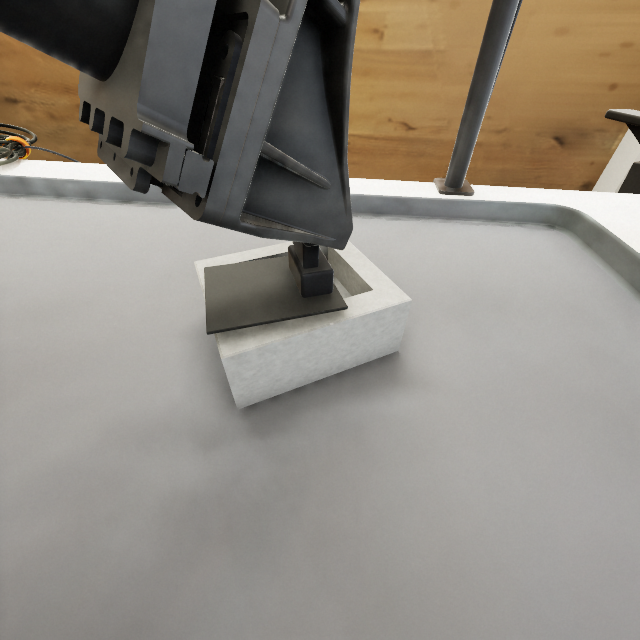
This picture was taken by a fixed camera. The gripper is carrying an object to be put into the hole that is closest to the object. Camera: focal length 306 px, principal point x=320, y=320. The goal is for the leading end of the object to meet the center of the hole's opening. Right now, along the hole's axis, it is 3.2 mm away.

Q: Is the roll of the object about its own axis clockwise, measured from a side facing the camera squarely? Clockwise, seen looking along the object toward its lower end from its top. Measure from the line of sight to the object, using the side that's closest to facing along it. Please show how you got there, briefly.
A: Across its lower end, its midline runs from x=205, y=298 to x=330, y=278
Square to the camera, that would run from x=205, y=294 to x=331, y=282
So it's rolled about 7° counterclockwise
Answer: No
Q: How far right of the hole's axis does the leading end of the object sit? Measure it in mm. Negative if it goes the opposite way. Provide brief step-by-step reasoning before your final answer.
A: Lower end at x=270, y=288, hole at x=296, y=276
Gap along the axis ≈ 3.2 mm
Pushed straight in, it lands at x=271, y=292
Its miss has a component of 26.6 px left
Scale that way ≈ 1.69 px/mm
Offset = 26.6 / 1.69 = 15.7 mm
Answer: -15.7
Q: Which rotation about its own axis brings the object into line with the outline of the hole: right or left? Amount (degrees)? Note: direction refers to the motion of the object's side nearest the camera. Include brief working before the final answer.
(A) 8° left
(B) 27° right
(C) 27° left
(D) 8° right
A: Across its lower end, its midline runs from x=205, y=298 to x=330, y=278
Matched to the hole, that would run from x=206, y=303 to x=327, y=274
So it's rolled about 8° left
Answer: D
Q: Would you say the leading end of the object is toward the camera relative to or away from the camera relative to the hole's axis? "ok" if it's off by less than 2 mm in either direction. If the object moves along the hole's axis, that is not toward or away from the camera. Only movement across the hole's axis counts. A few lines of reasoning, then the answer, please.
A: Lower end at x=270, y=288, hole at x=296, y=276
Gap along the axis ≈ 3.2 mm
Pushed straight in, it lands at x=271, y=292
Its miss has a component of 13.8 px toward the camera
Scale that way ≈ 0.99 px/mm
Offset = 13.8 / 0.99 = 13.9 mm
Answer: Toward
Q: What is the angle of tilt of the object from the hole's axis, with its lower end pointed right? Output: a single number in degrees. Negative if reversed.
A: -1
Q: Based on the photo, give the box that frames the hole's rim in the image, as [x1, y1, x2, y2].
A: [226, 242, 373, 324]
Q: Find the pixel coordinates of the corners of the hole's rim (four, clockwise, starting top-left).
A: x=226, y=264, x=328, y=242, x=373, y=290, x=252, y=324
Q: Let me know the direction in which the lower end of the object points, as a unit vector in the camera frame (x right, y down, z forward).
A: [-0.02, 0.75, 0.66]
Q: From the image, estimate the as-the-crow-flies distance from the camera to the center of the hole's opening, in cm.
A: 19.0 cm
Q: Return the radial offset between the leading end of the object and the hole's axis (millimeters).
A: 21.0 mm
